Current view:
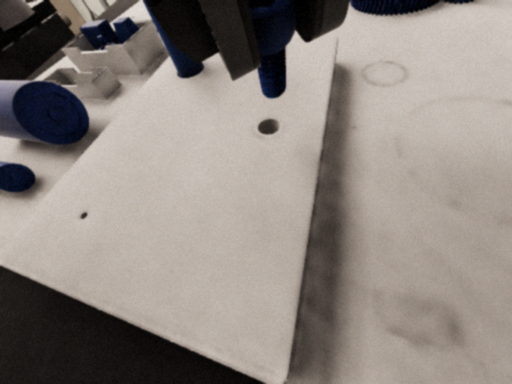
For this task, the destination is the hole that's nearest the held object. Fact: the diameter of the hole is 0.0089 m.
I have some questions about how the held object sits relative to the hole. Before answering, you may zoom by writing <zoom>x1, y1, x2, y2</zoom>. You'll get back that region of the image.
<zoom>170, 0, 380, 210</zoom>
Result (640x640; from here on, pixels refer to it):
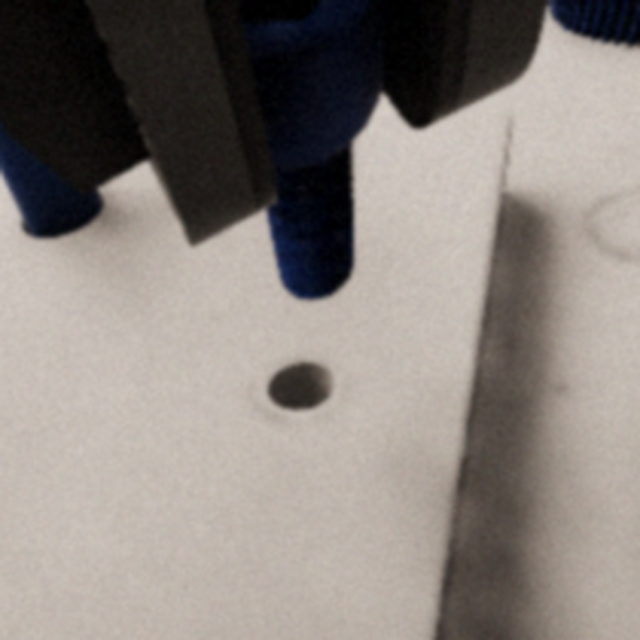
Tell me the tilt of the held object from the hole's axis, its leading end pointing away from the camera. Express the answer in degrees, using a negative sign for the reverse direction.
23
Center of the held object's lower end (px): [316, 268]
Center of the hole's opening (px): [301, 385]
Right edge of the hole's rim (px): [335, 380]
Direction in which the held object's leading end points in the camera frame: [0.17, 0.12, 0.98]
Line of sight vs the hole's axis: 49 degrees
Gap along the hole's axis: 16.4 mm
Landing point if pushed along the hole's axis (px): [326, 386]
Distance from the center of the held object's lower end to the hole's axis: 3.4 mm
